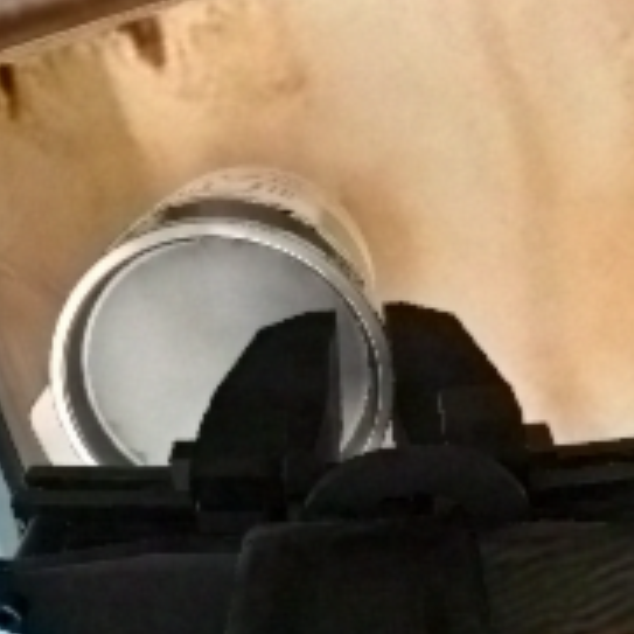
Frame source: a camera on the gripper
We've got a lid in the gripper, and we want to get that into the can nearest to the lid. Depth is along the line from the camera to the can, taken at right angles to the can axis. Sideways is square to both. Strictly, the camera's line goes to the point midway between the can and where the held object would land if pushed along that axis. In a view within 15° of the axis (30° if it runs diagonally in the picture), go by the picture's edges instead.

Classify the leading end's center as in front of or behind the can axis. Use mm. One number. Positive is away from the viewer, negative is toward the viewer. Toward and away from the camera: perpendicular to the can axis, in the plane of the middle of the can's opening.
0.9
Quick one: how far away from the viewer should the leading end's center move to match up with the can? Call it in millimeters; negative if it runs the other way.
-0.9
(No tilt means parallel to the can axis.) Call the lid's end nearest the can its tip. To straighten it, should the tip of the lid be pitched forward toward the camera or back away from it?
The tip should be pitched back away from the camera.
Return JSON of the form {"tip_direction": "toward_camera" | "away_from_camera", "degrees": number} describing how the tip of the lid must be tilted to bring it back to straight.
{"tip_direction": "away_from_camera", "degrees": 5}
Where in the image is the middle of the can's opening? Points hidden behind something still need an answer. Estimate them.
(225, 343)
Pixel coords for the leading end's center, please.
(224, 369)
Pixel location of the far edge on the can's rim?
(170, 463)
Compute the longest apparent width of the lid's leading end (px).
294
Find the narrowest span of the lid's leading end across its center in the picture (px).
263
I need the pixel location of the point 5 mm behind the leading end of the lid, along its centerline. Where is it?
(220, 380)
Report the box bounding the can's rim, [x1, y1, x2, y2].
[84, 198, 372, 477]
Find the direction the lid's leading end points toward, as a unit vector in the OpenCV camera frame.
[0.08, -0.12, 0.99]
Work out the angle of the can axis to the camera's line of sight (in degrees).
18
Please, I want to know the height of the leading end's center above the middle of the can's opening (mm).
12.0
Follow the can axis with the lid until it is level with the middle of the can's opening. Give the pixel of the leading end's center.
(232, 351)
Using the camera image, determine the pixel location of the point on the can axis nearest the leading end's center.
(217, 361)
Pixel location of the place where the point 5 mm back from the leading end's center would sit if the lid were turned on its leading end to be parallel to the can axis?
(220, 377)
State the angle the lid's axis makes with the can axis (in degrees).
5
